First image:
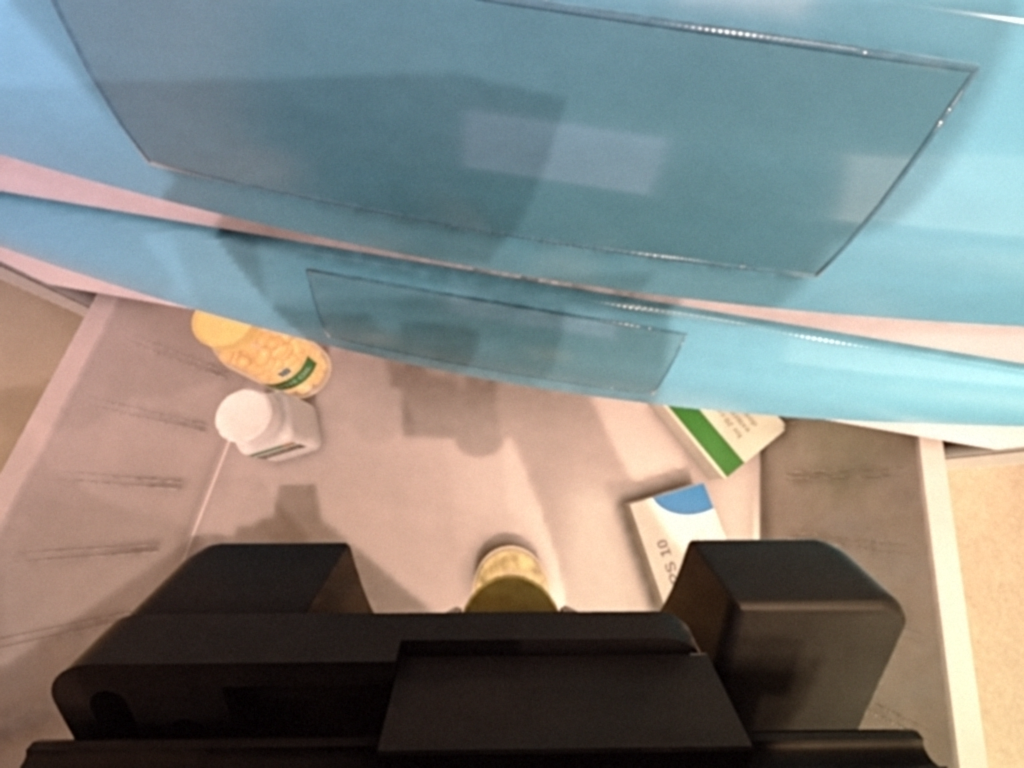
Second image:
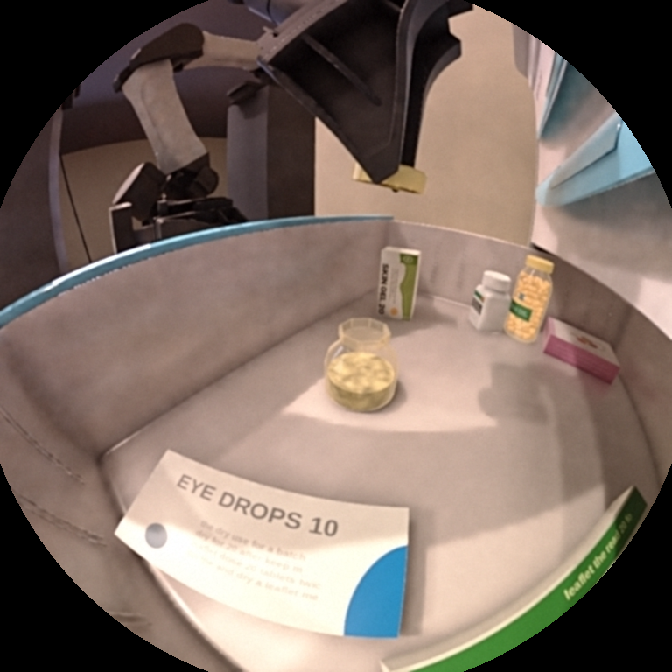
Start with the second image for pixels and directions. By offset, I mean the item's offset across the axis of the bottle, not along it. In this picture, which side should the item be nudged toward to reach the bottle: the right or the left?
It should be nudged toward the left.
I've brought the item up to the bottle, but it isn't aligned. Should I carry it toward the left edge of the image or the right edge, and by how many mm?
The left edge, 7.6 mm
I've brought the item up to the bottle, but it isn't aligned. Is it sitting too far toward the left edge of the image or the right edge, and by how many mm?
The right edge, 7.6 mm
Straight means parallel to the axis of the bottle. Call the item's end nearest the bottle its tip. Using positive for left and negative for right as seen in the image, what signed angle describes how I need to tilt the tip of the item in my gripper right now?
-8°
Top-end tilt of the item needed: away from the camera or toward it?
The top end needs tilting 2° away from the camera.
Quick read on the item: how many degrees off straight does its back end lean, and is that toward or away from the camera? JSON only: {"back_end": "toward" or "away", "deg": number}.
{"back_end": "toward", "deg": 2}
